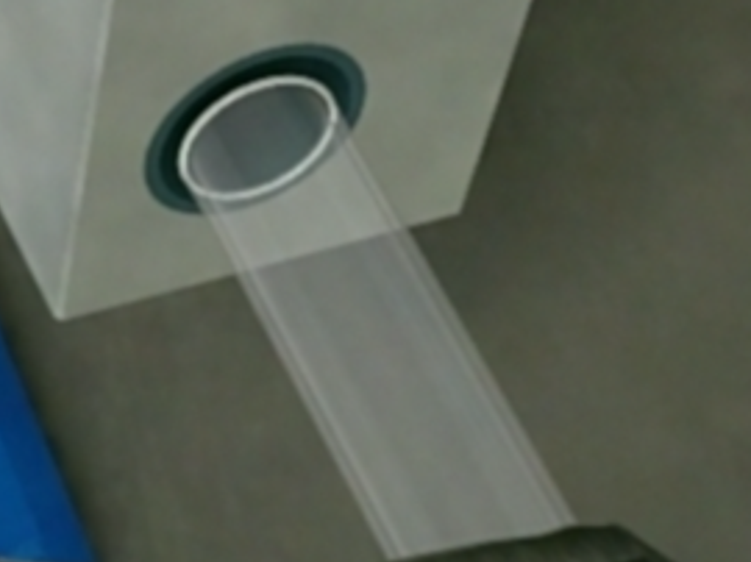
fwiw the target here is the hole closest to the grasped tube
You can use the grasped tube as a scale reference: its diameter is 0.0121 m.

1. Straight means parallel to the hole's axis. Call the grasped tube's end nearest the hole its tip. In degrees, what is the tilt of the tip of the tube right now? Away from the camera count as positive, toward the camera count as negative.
+3°
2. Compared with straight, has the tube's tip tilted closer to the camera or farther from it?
Farther from the camera.
